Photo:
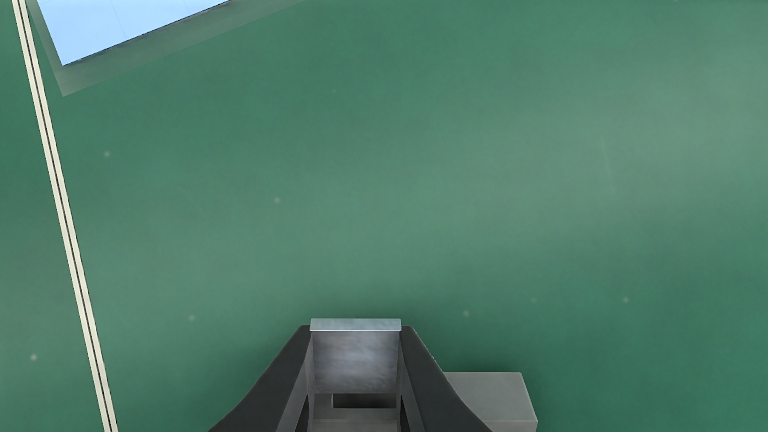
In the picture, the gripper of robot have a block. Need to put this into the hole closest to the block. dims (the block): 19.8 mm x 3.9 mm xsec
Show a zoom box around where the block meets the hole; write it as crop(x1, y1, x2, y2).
crop(220, 212, 440, 432)
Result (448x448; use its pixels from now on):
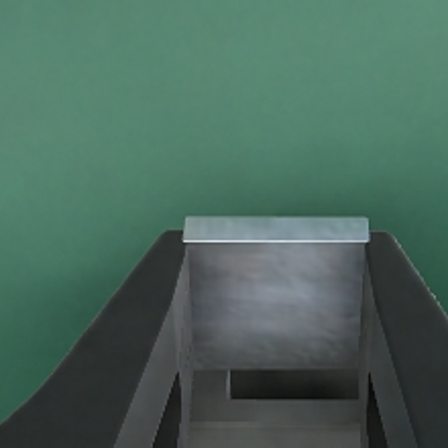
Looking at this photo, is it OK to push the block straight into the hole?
No. Shift the block 5.1 mm right and 2.4 mm to the near side. Then push it straight in.
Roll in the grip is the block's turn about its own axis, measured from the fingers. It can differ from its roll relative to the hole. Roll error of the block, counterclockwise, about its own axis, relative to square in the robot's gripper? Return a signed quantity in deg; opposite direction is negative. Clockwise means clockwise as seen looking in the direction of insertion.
0
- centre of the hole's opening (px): x=320, y=379
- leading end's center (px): x=276, y=356
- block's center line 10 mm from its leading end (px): x=276, y=294
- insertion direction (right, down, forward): [-0.02, 0.88, 0.47]
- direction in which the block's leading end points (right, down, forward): [-0.03, 0.86, 0.50]
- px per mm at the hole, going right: 8.7
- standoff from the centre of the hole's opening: 1.2 mm
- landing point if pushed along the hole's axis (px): x=276, y=363
